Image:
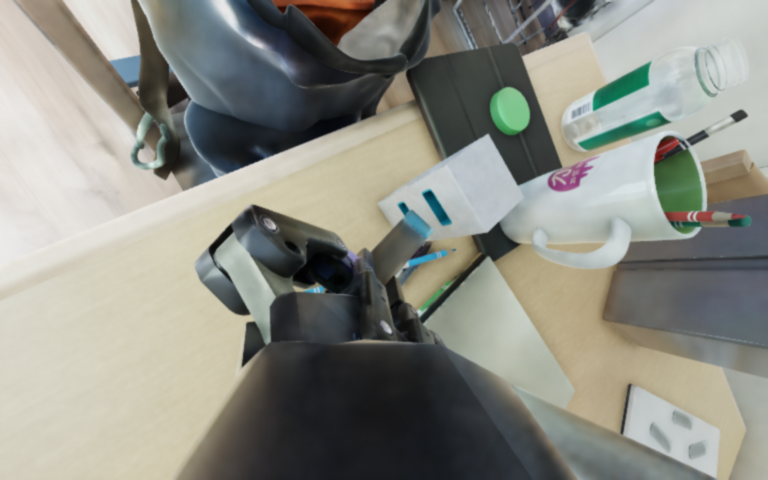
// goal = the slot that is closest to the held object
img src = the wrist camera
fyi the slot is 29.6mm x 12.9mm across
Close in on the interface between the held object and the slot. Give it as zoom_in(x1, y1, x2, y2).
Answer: zoom_in(330, 140, 470, 280)
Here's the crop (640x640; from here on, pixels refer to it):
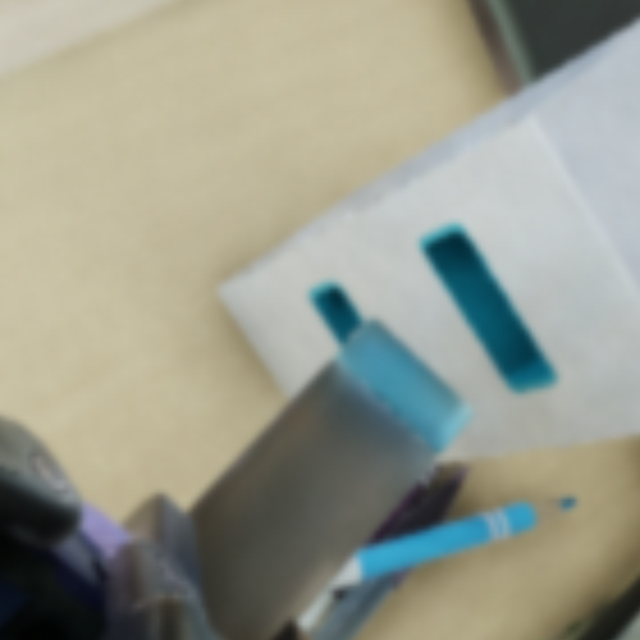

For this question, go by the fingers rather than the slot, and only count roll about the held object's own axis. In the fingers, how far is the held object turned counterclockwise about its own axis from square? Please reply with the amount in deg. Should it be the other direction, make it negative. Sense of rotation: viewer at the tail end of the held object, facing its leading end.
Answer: 12

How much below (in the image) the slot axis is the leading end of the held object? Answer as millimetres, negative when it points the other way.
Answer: 0.4

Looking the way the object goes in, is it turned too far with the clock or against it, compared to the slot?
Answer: Against it

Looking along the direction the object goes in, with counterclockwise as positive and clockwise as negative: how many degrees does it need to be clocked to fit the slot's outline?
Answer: -13°

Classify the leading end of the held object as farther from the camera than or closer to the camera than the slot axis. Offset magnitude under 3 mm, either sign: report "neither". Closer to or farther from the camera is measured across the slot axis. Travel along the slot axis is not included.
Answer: neither

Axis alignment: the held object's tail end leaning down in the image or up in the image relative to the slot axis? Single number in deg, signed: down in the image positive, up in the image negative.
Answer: 8

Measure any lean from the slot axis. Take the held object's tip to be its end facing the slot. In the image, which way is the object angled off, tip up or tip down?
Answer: Tip up
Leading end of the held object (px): (419,367)
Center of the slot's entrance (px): (487,310)
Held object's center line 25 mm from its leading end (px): (327,470)
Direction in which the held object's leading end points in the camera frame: [0.64, -0.68, 0.37]
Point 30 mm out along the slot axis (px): (364,409)
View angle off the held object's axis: 60 degrees
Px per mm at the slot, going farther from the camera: 3.4
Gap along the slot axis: 16.9 mm
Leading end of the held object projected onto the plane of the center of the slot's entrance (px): (487,313)
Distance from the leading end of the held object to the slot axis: 0.7 mm
